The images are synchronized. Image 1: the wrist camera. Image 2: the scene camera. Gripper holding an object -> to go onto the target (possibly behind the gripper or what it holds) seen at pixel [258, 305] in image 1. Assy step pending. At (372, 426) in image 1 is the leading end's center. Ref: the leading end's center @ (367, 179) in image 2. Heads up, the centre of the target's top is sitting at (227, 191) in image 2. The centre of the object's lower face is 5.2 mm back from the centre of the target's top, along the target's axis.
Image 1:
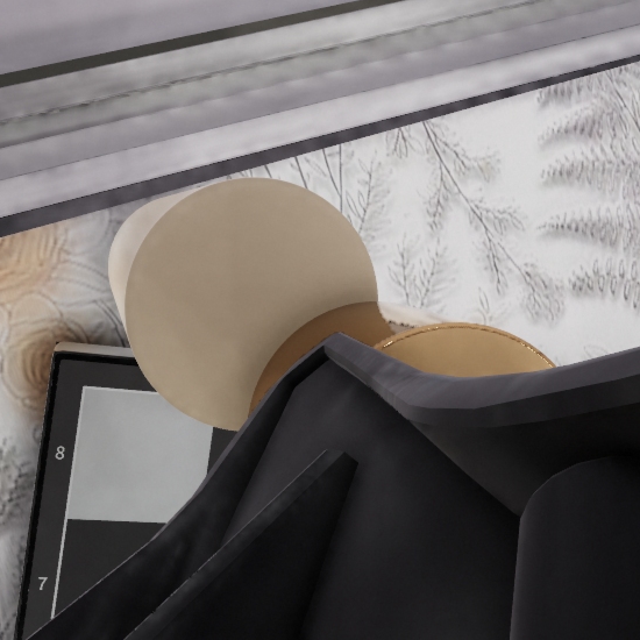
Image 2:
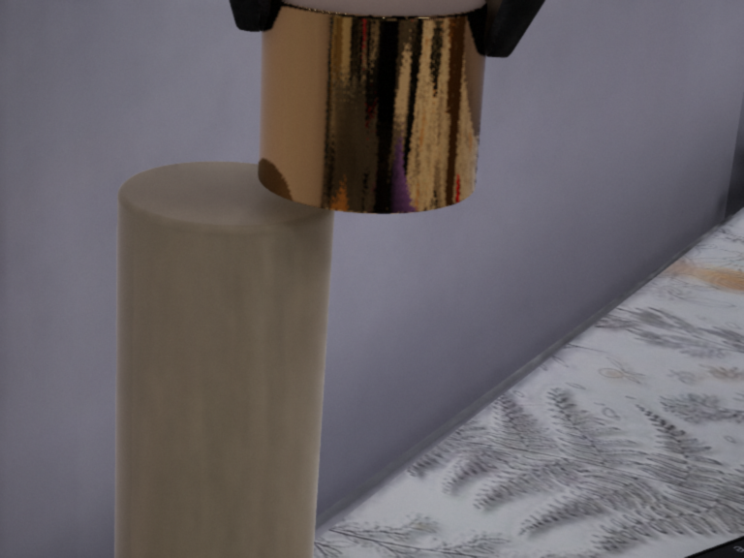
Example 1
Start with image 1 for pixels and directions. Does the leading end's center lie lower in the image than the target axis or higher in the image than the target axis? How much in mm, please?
20.6 mm lower
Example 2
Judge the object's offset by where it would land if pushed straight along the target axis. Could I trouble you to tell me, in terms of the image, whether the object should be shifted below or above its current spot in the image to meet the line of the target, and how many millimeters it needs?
Above, 20.6 mm
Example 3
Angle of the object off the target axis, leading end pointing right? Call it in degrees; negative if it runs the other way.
0.8
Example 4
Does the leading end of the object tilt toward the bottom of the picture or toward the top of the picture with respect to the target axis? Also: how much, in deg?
0.7° down
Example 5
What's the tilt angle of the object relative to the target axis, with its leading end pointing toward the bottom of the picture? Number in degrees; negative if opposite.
0.7
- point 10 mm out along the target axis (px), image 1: (269, 311)
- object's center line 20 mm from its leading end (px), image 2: (372, 79)
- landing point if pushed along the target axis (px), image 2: (365, 204)
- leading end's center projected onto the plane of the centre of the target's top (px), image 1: (363, 420)
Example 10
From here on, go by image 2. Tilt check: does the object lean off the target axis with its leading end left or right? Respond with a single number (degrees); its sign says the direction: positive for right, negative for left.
1.0
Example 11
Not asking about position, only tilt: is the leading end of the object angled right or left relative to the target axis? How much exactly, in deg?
1.0° right
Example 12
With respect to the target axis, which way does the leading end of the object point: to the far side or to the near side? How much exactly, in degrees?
0.0°
